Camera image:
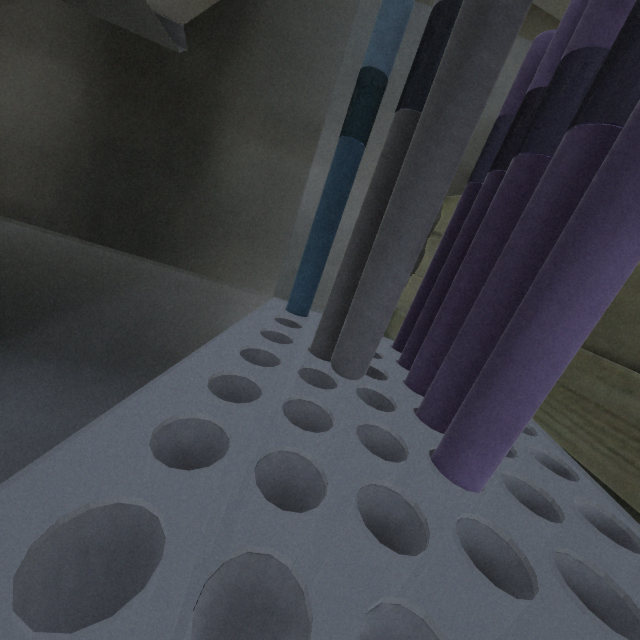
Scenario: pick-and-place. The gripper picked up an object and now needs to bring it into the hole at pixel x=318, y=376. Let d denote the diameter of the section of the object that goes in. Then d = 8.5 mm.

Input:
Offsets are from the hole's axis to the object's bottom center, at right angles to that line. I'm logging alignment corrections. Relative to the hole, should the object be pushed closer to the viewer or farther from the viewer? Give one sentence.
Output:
It should be pushed closer to the viewer.
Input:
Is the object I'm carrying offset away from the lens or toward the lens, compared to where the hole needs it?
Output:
It's offset away from the lens.
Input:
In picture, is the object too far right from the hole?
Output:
Yes
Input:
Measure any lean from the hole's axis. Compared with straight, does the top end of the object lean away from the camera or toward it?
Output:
toward
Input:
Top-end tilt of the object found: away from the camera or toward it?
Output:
The top end is tilted 7.6° toward the camera.
